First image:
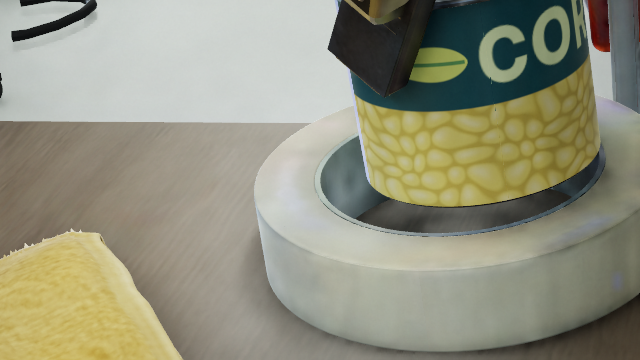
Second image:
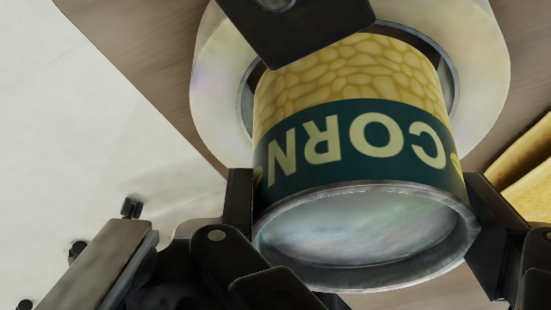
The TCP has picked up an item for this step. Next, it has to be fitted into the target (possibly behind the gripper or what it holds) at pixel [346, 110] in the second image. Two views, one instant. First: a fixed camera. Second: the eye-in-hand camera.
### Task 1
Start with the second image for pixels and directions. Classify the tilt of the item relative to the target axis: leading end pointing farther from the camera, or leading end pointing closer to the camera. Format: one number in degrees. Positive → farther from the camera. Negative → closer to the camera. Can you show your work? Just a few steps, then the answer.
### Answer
Leading end at [345, 102]
50 mm back along its center line: [358, 230]
If it were straight, that would be at [359, 223]
The difference has a component of 6.5 px farther from the camera
At about 1.88 px/mm, that's 6.5 / 1.88 = 3.5 mm
Its rear end leans asin(3.5 / 50) = 4° that way, so its leading end points closer to the camera
Answer: -4
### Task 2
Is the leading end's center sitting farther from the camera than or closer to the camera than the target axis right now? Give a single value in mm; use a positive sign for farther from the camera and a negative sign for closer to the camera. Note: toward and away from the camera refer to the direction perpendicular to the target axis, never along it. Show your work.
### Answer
The second image: leading end at [345, 102], target at [346, 110]
The first image: leading end at [482, 156], target at [458, 165]
Let g be the gap along the axis, d the offset away from the second image's camera, and s the offset to the right in the second image
s ≈ 0.1 mm
In the second image it looks -2.7 mm out along the axis: 0.71 g + 0.7 d = -2.7
In the first image it looks 6.7 mm across the axis (right is positive): -0.85 d - 0.53 s = 6.7
Solving: g = 4.0 mm, d = -7.9 mm
Answer: -7.9
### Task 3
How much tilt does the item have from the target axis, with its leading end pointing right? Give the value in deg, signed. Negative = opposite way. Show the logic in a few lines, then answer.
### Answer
Leading end at [345, 102]
50 mm back along its center line: [358, 230]
If it were straight, that would be at [359, 223]
The difference has a component of 1.6 px left
At about 3.49 px/mm, that's 1.6 / 3.49 = 0.5 mm
Its rear end leans asin(0.5 / 50) = 1° that way, so its leading end points right
Answer: 1
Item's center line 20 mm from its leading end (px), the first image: [472, 88]
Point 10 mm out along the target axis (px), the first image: [455, 132]
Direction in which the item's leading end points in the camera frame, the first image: [0.17, 0.90, 0.39]
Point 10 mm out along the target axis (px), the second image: [348, 130]
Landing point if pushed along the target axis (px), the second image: [344, 94]
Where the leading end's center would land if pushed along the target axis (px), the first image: [483, 170]
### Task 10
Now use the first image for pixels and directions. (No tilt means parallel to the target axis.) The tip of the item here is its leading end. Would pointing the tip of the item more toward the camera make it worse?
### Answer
Yes
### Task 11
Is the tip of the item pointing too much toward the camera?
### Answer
Yes
